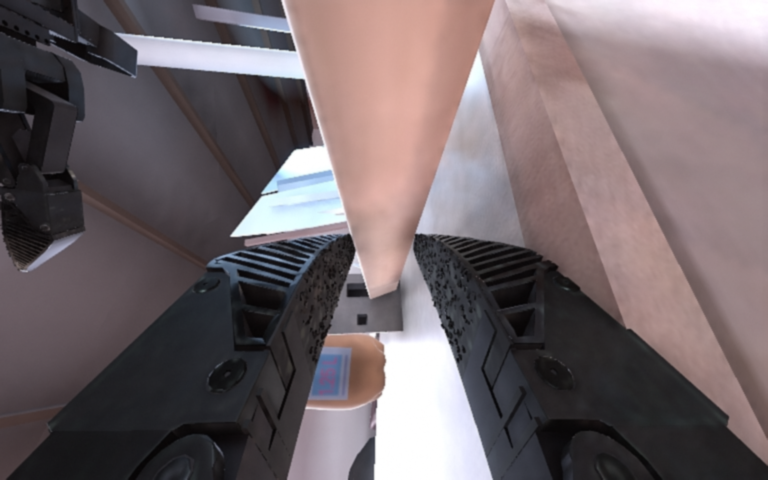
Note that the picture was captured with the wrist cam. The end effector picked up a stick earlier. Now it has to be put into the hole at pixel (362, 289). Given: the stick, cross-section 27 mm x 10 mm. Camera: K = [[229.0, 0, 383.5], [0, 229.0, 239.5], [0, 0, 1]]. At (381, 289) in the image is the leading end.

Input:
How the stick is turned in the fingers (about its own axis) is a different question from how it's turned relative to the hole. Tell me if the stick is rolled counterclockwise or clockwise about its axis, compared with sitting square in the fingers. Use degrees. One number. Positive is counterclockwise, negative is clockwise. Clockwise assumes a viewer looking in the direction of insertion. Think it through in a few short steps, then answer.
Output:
Across its leading end, its midline runs from (368, 294) to (394, 284)
Square in the fingers, that would run from (367, 289) to (395, 289)
So it's rolled about 20° counterclockwise
Final answer: 20
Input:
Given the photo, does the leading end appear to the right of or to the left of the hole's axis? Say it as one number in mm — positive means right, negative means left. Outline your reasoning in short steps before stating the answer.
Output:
Leading end at (381, 289), hole at (362, 289)
Gap along the axis ≈ 6.9 mm
Pushed straight in, it lands at (381, 290)
Its miss has a component of 18.9 px right
Scale that way ≈ 1.01 px/mm
Offset = 18.9 / 1.01 = 18.7 mm
Final answer: 18.7
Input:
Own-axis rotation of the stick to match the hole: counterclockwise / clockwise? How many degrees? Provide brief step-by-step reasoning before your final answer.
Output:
Across its leading end, its midline runs from (368, 294) to (394, 284)
Matched to the hole, that would run from (367, 290) to (395, 288)
So it's rolled about 18° counterclockwise
Final answer: 18° clockwise
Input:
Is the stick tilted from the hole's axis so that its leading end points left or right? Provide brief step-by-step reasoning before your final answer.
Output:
Leading end at (381, 289)
50 mm back along its center line: (382, 277)
If it were straight, that would be at (388, 276)
The difference has a component of 6.4 px left
At about 1.3 px/mm, that's 6.4 / 1.3 = 4.9 mm
Its back end leans asin(4.9 / 50) = 6° that way, so its leading end points right
Final answer: Right
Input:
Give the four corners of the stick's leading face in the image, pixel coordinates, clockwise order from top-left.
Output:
(366, 289), (392, 280), (396, 289), (370, 299)
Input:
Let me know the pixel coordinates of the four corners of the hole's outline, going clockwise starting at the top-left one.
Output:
(346, 283), (377, 282), (377, 296), (346, 297)
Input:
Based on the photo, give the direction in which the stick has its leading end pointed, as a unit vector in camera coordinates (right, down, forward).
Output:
[-0.01, 0.38, 0.92]
